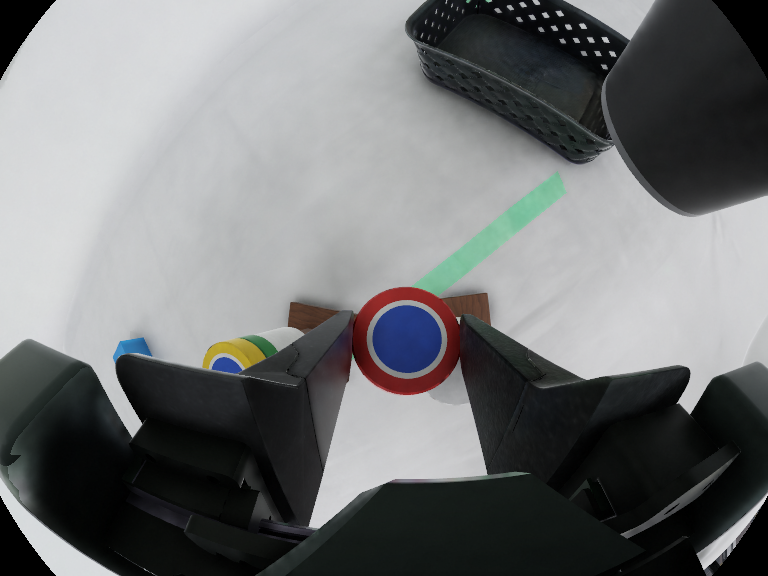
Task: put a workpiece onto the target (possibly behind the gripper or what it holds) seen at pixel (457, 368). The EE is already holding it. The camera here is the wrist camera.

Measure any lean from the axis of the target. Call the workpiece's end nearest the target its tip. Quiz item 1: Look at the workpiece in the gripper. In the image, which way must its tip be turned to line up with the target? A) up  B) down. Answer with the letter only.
A
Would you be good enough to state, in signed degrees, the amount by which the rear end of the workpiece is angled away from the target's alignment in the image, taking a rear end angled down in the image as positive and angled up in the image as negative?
-23°
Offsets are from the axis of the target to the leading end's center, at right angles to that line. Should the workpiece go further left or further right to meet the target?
right
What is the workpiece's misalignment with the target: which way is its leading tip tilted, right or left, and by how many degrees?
Left, 11 degrees
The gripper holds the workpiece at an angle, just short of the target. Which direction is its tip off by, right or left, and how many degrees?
Left, 11 degrees
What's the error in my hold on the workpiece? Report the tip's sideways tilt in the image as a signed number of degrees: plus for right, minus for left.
-11°
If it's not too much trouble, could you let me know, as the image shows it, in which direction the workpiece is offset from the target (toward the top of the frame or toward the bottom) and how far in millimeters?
Toward the top of the frame, 15.3 mm
